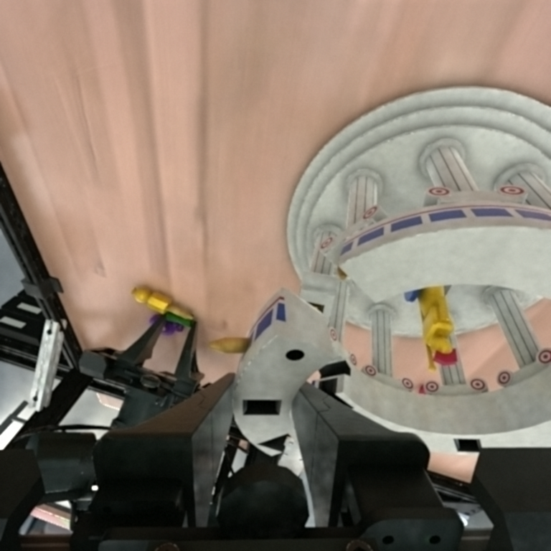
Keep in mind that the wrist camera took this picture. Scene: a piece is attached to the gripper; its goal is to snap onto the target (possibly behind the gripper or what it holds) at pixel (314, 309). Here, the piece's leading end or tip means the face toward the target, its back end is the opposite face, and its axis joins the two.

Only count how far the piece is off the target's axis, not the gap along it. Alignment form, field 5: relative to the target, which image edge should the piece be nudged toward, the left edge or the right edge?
Right edge

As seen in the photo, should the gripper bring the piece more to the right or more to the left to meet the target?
It should bring it more to the right.

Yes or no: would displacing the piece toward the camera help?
Yes

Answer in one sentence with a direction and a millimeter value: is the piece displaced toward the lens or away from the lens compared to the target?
It is displaced 2.2 mm away from the lens.

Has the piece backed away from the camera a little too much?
Yes

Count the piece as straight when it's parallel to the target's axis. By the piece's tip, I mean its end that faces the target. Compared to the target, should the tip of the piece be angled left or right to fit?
Right.

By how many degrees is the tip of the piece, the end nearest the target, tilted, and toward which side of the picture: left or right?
15.2° to the left
